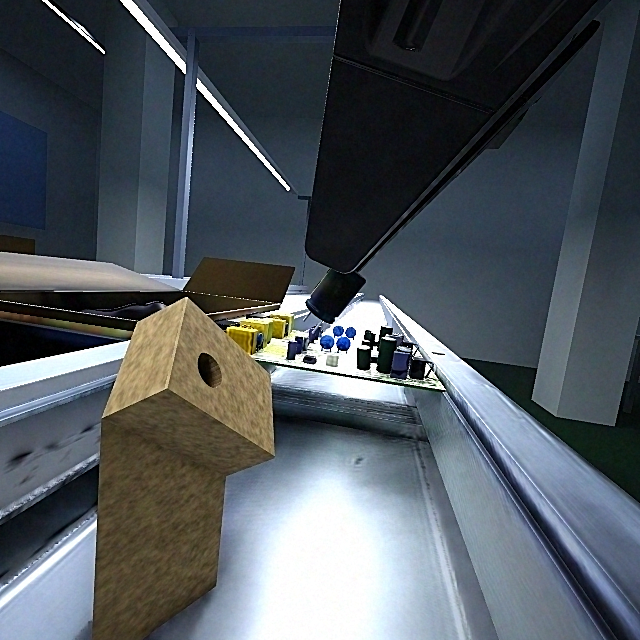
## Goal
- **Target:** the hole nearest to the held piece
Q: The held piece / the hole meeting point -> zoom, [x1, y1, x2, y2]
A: [130, 180, 460, 510]
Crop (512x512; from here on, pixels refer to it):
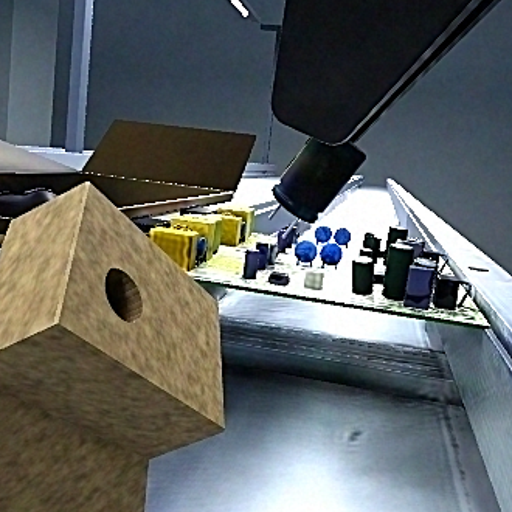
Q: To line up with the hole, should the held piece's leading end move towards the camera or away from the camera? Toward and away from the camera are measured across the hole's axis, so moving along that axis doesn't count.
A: away
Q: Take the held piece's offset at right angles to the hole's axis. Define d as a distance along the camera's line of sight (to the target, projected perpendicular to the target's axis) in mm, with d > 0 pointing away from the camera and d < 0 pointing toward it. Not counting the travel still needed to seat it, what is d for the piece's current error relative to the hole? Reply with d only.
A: -4
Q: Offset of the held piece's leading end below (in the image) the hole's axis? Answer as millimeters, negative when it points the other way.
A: 0
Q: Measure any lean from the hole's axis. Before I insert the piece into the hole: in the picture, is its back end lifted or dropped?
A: Lifted
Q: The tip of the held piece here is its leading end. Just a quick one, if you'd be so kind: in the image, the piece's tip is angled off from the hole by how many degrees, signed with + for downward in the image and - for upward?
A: +26°
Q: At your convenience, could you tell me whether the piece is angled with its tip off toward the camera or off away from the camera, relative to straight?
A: Away
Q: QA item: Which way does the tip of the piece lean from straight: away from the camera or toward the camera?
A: The tip leans 3° away from the camera.
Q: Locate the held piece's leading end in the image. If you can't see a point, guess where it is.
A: [275, 228]
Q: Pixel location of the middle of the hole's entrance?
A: [124, 294]
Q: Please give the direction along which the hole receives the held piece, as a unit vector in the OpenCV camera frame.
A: [-0.89, 0.41, 0.20]
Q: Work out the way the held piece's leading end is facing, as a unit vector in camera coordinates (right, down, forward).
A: [-0.61, 0.76, 0.23]
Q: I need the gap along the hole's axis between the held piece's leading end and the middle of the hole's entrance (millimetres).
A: 31 mm
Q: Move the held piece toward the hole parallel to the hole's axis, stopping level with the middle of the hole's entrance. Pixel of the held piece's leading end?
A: [112, 302]
